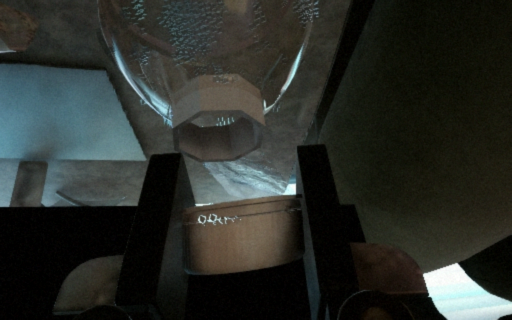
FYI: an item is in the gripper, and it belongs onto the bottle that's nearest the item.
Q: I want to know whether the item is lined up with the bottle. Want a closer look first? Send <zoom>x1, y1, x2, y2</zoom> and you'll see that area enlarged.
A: <zoom>100, 70, 330, 300</zoom>
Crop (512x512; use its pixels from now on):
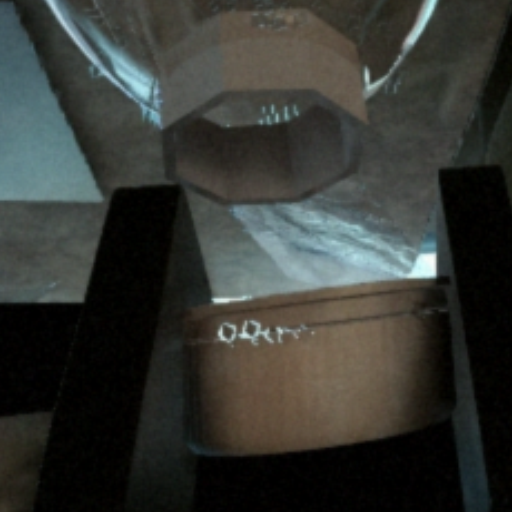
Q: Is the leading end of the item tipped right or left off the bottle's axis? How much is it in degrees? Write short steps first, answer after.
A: Leading end at (313, 292)
10 mm back along its center line: (325, 388)
If it were straight, that would be at (323, 383)
The difference has a component of 2.1 px right
At about 9.87 px/mm, that's 2.1 / 9.87 = 0.2 mm
Its rear end leans asin(0.2 / 10) = 1° that way, so its leading end points left
So: left, 1 deg
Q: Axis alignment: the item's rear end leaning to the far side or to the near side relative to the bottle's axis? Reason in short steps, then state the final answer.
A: If it were straight, the item would be seen about 65° from end-on
It's seen about 88° from end-on
Its rear end leans 88 - 65 = 23° to the far side, so its leading end points to the near side
So: far side
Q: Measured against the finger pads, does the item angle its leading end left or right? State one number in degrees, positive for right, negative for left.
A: -4
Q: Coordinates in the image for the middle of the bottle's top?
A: (264, 152)
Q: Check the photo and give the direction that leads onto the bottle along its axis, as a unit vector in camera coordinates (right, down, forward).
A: [-0.12, -0.85, 0.51]
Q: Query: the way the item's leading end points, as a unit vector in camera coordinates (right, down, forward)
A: [-0.13, -0.98, 0.12]
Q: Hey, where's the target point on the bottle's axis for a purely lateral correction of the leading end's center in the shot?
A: (277, 298)
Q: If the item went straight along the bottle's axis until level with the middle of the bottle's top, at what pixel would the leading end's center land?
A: (297, 146)
